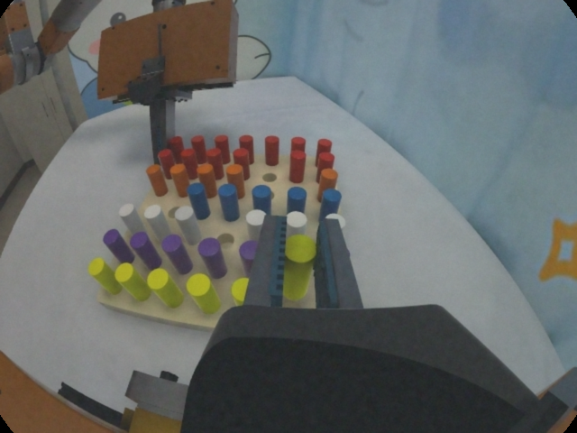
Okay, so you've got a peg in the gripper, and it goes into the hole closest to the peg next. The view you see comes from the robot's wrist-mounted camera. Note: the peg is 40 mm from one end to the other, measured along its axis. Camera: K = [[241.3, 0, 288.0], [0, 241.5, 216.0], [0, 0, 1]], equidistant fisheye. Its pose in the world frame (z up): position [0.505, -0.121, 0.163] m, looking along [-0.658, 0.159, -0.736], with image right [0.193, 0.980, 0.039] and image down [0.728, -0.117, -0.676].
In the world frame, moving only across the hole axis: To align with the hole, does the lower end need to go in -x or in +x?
+x

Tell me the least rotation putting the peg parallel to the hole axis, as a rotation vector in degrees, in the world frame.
[0, -1, 0]

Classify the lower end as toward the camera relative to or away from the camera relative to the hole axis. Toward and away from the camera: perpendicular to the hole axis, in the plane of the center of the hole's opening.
Away

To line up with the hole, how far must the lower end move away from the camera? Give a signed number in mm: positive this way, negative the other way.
-4

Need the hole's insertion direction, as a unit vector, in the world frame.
[0.00, 0.00, -1.00]
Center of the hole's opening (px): [290, 310]
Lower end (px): [294, 288]
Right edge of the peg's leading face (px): [307, 290]
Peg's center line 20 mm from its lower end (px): [296, 271]
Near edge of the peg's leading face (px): [292, 300]
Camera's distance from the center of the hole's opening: 15.7 cm
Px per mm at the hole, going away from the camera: 1.4
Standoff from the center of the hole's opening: 25 mm
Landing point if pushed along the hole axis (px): [291, 305]
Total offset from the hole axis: 4 mm
